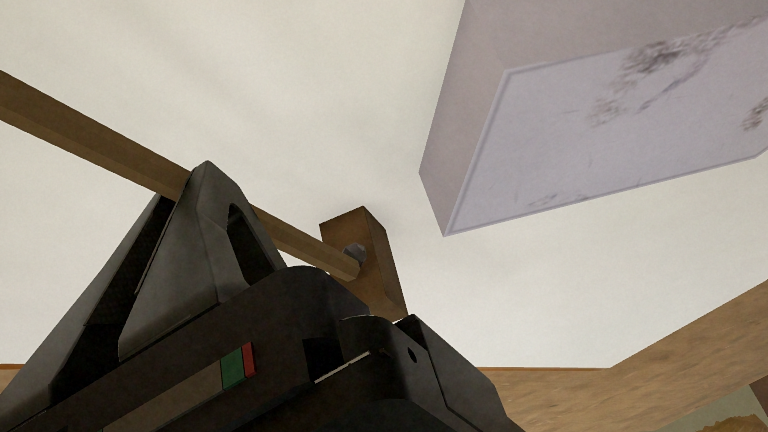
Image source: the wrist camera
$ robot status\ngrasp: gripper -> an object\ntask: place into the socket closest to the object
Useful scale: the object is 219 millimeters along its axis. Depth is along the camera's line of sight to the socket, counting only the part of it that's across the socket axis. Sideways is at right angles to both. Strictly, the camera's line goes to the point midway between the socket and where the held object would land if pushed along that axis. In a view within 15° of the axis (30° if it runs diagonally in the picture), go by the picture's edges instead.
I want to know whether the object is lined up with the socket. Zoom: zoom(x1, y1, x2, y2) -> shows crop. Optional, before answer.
zoom(290, 210, 400, 320)
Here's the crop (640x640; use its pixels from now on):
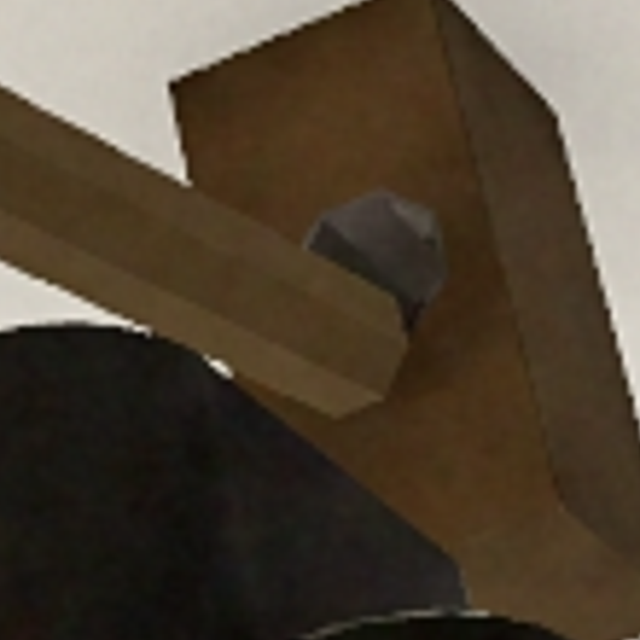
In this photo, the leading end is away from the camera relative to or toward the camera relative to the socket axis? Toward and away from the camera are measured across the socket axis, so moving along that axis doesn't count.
toward
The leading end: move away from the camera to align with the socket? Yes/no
yes
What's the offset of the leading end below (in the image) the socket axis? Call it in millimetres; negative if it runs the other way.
4.6
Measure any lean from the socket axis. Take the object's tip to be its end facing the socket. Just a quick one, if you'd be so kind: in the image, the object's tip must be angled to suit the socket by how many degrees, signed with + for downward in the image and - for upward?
+7°
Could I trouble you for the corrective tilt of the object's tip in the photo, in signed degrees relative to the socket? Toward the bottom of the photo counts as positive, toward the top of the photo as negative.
+7°
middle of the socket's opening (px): x=367, y=272
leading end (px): x=344, y=347
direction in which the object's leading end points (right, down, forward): [0.42, 0.30, 0.86]
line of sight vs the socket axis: 33°
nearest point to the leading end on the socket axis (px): x=328, y=237
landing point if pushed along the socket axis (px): x=383, y=380
